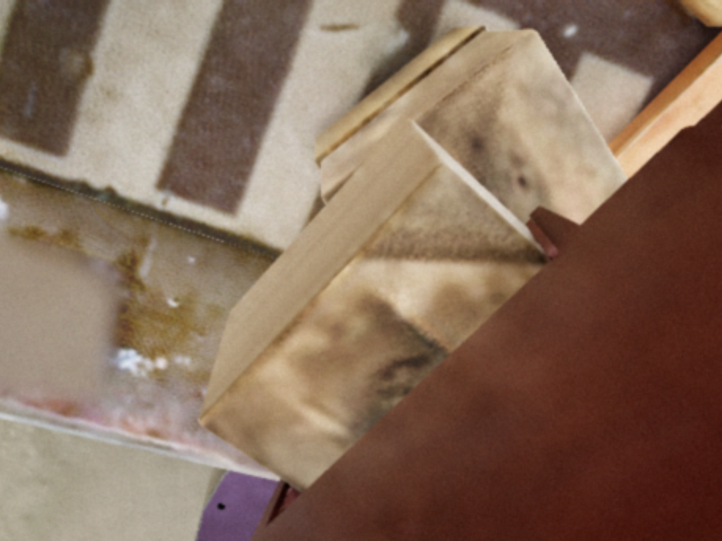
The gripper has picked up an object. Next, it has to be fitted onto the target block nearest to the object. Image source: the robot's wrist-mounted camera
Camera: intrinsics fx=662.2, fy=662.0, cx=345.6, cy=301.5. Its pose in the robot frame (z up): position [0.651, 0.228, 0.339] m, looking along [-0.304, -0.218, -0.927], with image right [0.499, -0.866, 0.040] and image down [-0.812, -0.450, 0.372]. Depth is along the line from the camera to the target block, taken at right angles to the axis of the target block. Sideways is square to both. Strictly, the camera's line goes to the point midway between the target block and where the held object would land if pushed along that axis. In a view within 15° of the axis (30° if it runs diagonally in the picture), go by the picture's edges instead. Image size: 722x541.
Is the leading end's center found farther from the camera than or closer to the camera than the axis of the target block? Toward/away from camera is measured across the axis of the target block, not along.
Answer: farther
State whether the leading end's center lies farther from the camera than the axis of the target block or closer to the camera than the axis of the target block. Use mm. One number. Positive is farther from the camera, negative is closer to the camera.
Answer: +6.2
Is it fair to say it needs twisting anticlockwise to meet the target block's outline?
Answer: No
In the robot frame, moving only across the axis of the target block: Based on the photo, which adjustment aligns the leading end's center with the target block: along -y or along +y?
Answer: -y
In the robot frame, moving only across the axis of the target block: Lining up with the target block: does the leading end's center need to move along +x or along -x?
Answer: +x
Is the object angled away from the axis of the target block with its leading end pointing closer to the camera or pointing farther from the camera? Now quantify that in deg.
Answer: closer, 2°
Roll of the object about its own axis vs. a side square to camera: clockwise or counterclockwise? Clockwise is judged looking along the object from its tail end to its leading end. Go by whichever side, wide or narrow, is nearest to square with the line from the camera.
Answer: counterclockwise
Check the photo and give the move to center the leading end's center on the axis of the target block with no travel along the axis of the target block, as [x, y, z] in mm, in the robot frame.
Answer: [36.0, -11.4, 0.0]
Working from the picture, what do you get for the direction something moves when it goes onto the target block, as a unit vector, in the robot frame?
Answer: [0.00, 0.00, -1.00]
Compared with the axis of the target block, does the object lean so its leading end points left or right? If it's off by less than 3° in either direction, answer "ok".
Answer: ok
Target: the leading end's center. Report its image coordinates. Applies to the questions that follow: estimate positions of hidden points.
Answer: (415, 305)
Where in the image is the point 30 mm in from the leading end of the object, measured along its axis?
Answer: (429, 349)
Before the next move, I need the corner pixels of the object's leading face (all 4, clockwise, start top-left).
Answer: (405, 113), (601, 297), (424, 457), (227, 313)
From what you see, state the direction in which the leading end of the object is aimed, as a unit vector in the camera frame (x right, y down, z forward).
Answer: [-0.04, -0.41, 0.91]
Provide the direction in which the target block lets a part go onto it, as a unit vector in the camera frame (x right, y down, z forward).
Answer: [-0.04, -0.37, 0.93]
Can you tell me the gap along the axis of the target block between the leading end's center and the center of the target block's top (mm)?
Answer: 9.6 mm
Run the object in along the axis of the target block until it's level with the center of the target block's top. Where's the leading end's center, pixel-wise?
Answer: (411, 295)
